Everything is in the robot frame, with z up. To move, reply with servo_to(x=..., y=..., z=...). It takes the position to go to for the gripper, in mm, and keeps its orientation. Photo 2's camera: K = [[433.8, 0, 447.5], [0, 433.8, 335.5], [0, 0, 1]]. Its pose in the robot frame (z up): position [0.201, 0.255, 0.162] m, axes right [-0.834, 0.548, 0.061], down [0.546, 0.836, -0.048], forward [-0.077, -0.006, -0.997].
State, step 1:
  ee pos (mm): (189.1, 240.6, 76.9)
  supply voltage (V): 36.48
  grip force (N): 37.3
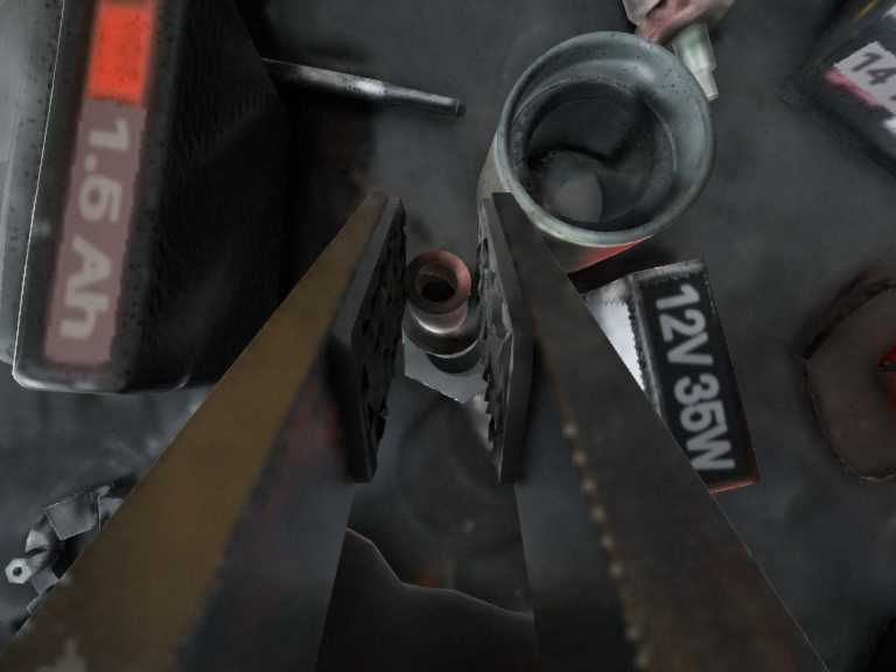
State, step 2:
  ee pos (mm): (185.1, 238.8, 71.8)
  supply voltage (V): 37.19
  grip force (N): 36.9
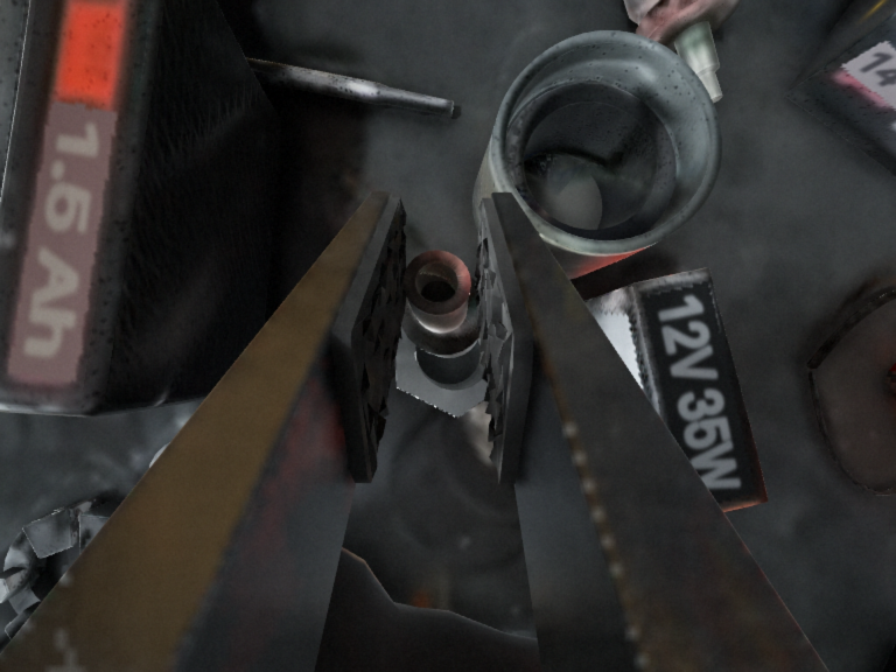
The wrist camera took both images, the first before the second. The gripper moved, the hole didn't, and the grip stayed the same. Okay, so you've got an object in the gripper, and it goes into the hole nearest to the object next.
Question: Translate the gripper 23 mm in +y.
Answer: servo_to(x=185.1, y=261.8, z=71.8)
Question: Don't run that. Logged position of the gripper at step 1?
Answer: (189.1, 240.6, 76.9)
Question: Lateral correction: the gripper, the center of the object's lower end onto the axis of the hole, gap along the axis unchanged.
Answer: servo_to(x=187.5, y=245.9, z=71.8)
